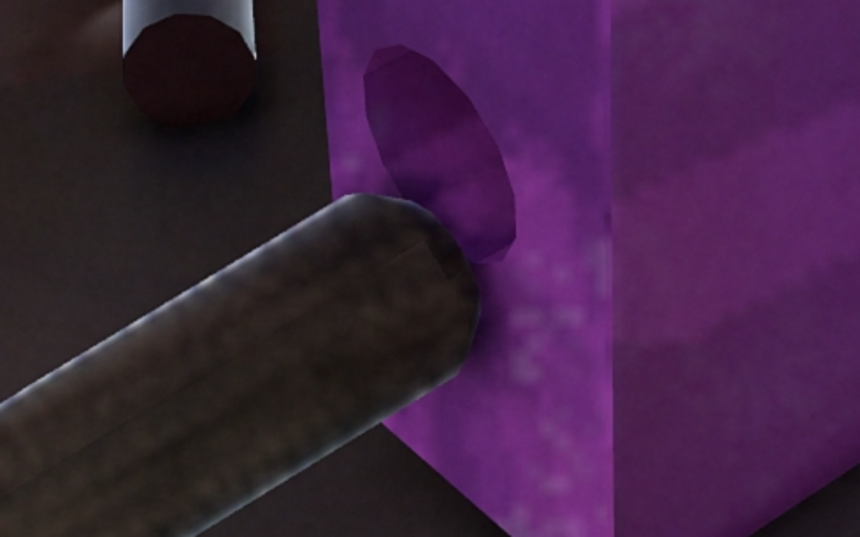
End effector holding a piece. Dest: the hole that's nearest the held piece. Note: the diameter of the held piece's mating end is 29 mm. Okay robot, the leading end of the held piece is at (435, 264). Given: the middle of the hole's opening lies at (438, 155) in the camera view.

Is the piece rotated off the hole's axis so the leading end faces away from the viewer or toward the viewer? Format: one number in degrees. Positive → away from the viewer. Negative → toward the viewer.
-1.2
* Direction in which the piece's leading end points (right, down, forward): [0.75, -0.48, 0.46]
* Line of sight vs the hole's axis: 63.4°
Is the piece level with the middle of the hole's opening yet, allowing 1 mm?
Yes
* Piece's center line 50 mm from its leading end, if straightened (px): (137, 436)
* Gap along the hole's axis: 0.8 mm
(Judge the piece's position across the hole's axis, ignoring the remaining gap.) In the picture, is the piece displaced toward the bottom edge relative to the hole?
Yes
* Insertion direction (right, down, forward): [0.75, -0.46, 0.48]
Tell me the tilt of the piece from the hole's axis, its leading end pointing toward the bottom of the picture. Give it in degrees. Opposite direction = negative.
-1.2
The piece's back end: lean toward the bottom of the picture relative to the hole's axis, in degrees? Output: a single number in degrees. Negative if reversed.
1.2
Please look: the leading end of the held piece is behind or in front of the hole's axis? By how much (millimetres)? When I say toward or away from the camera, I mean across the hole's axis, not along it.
Behind, 16.0 mm
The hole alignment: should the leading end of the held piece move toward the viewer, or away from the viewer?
Toward
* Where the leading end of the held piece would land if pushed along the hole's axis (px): (439, 262)
